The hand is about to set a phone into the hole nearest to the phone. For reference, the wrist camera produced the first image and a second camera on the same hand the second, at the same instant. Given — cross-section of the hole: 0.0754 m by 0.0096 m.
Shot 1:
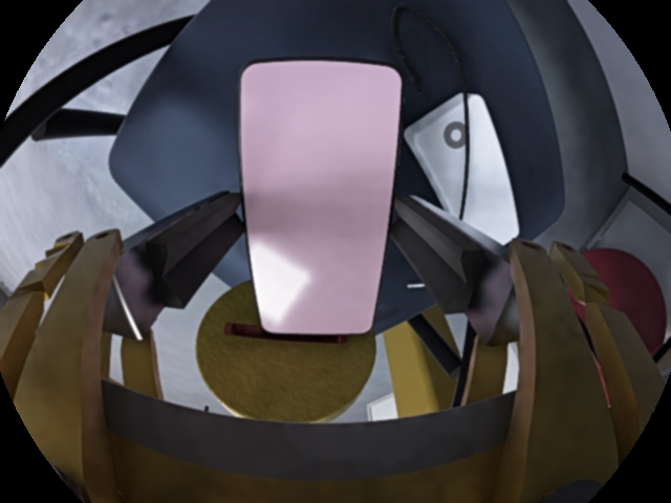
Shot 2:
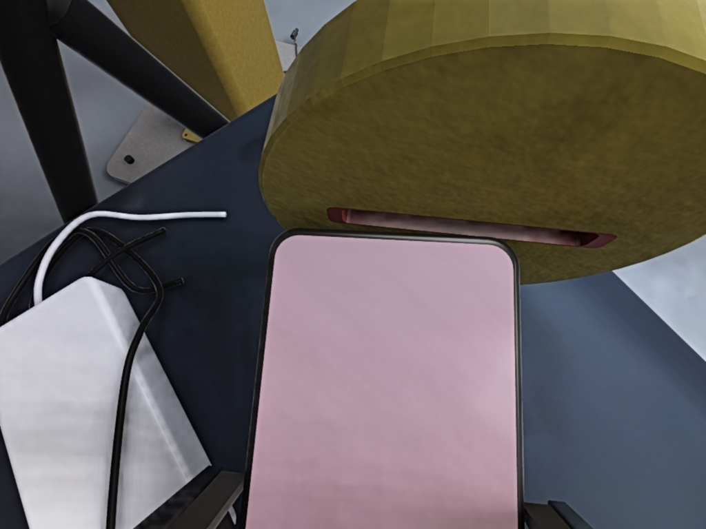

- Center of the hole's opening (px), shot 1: (284, 334)
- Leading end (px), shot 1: (316, 332)
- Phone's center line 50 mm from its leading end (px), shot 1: (316, 267)
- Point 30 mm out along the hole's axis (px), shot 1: (282, 305)
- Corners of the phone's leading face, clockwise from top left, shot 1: (268, 326), (365, 327), (367, 335), (266, 334)
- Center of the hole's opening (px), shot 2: (464, 227)
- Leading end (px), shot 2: (392, 233)
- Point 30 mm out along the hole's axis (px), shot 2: (461, 325)
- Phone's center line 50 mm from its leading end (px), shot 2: (384, 405)
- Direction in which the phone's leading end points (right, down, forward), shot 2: [0.07, -0.98, 0.18]
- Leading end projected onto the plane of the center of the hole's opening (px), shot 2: (393, 221)
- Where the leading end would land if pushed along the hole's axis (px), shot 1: (316, 335)

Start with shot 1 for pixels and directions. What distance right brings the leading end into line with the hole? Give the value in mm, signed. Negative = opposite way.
-22

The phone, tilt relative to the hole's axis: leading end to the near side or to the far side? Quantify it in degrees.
Near side, 9°

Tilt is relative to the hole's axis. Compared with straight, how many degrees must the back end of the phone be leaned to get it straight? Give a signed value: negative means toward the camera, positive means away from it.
-9°
